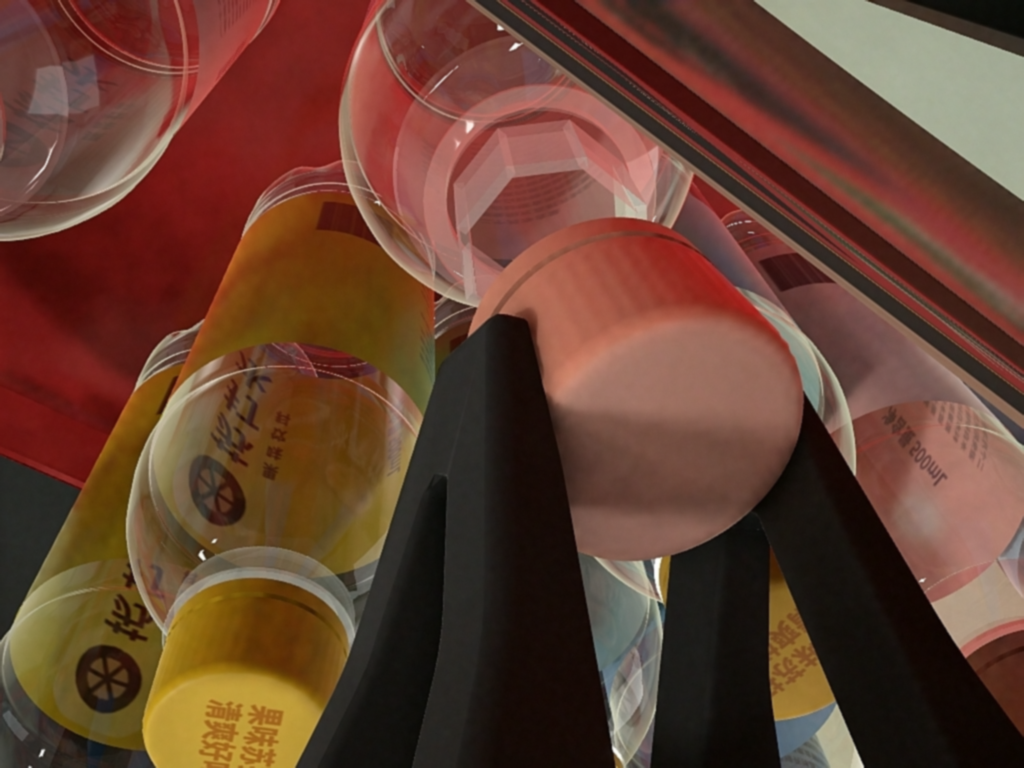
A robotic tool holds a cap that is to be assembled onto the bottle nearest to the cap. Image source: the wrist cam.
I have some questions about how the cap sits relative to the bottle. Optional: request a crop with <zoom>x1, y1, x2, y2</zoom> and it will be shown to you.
<zoom>420, 110, 850, 540</zoom>
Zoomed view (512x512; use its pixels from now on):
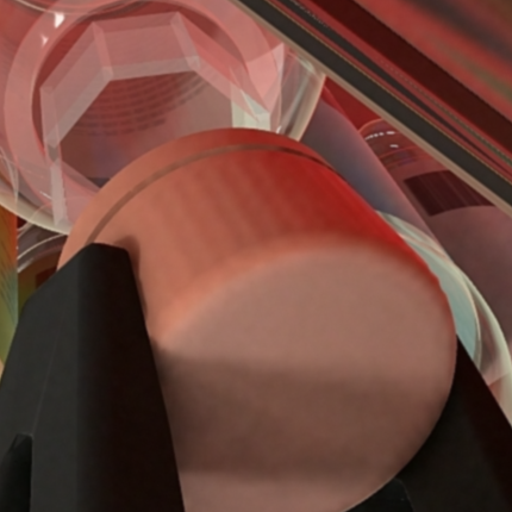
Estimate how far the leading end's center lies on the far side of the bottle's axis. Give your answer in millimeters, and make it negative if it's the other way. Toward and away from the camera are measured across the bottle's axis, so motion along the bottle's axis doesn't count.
5.4
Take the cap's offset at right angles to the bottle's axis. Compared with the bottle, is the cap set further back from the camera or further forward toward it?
Further back
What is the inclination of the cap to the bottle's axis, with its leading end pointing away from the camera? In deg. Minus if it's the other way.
-8
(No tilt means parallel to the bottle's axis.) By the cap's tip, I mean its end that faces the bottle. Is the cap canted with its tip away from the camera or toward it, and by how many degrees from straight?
Tip toward the camera, 8°
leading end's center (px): (210, 278)
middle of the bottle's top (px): (160, 170)
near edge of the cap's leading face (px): (173, 140)
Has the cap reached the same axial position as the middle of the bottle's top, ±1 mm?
no
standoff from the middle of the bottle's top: 15.5 mm
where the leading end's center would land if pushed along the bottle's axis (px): (189, 212)
